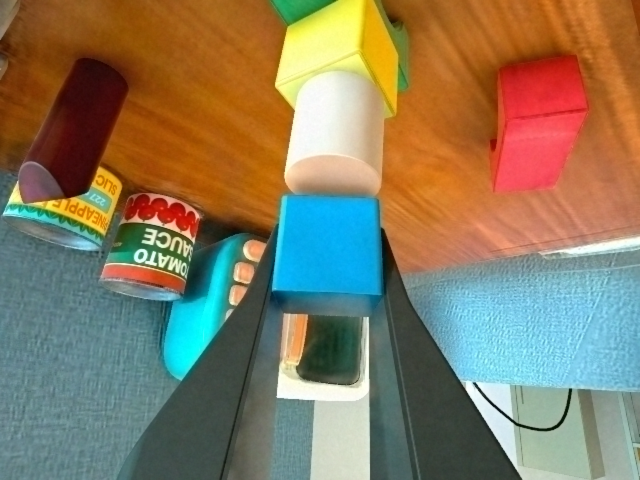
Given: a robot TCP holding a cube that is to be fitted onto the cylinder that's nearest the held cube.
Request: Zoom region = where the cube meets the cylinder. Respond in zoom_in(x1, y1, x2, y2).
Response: zoom_in(190, 110, 450, 370)
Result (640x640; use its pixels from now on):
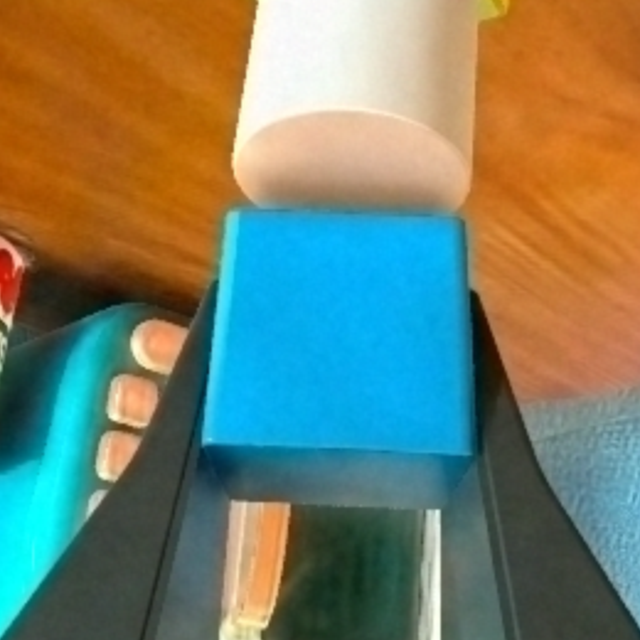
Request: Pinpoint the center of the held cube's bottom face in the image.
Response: (343, 266)
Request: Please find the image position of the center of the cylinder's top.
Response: (350, 182)
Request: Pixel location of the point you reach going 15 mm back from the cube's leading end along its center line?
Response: (339, 371)
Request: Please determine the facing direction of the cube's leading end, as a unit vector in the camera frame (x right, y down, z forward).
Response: [0.04, -0.91, 0.40]
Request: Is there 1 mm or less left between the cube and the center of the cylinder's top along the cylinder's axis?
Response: No
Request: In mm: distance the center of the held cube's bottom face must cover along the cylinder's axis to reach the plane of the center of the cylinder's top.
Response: 3.9 mm
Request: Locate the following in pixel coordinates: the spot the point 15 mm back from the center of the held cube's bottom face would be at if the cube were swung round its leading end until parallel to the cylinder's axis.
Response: (332, 371)
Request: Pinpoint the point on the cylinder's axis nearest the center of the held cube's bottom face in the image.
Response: (347, 211)
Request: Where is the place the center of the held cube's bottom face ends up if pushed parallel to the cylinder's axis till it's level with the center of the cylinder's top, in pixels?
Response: (346, 240)
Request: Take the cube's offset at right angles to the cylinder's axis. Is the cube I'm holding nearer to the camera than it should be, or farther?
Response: It's farther than it should be.
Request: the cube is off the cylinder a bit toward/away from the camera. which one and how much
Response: away, 14.6 mm
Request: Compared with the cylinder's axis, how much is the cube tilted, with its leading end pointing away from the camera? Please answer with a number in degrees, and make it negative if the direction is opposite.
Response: +1
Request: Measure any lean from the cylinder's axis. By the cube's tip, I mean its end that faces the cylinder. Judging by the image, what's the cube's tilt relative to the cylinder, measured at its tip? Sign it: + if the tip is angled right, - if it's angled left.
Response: -3°
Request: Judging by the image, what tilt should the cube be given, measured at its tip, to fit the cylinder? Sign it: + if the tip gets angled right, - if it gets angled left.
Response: 3°
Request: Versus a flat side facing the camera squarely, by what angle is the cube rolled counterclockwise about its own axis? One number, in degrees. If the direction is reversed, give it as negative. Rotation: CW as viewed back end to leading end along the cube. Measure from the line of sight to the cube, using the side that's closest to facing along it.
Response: 0
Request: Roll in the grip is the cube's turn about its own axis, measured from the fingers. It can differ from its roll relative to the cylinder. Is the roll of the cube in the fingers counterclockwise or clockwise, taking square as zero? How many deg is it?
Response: 0°
